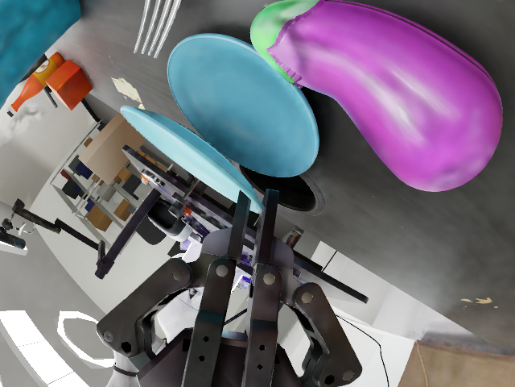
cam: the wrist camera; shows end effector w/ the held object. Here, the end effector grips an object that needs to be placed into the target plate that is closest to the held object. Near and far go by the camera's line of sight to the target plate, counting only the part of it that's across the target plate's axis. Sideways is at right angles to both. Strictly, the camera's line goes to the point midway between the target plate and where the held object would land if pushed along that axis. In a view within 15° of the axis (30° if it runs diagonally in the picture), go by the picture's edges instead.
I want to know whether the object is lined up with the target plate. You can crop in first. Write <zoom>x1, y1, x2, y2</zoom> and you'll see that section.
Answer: <zoom>150, 0, 420, 270</zoom>
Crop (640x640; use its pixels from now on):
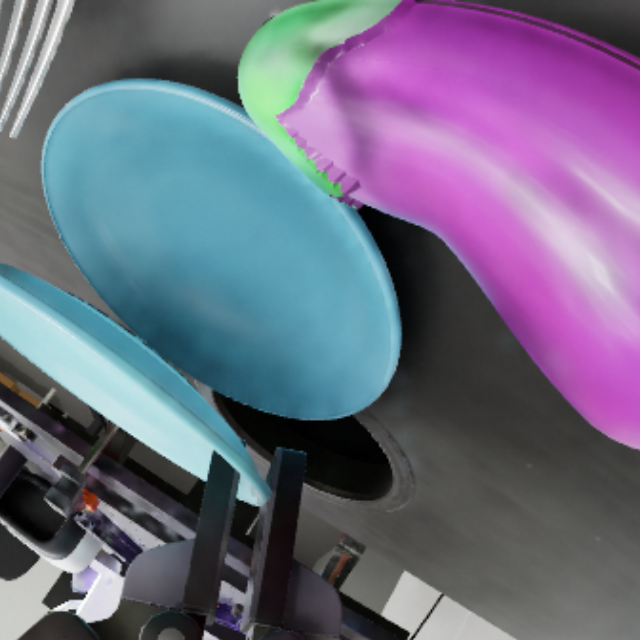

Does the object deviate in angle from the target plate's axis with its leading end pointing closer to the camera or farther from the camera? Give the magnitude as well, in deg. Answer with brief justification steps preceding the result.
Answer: If it were straight, the object would be seen about 70° from end-on
It's seen about 80° from end-on
Its tail end leans 80 - 70 = 10° farther from the camera, so its leading end points closer to the camera
Answer: 10 degrees closer

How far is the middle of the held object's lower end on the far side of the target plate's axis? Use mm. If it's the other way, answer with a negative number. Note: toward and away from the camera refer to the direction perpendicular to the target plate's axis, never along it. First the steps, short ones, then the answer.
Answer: Leading end at (120, 352), target plate at (193, 276)
Gap along the axis ≈ 20.1 mm
Pushed straight in, it lands at (169, 296)
Its miss has a component of 31.1 px farther from the camera
Scale that way ≈ 2.0 px/mm
Offset = 31.1 / 2.0 = 15.6 mm
Answer: 15.6

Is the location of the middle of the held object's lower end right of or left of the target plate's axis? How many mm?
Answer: 1.0 mm left
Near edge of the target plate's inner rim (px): (299, 170)
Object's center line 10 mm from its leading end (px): (96, 385)
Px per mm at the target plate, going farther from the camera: 2.2
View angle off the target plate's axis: 59 degrees
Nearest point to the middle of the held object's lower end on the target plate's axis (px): (140, 336)
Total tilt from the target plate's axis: 10 degrees
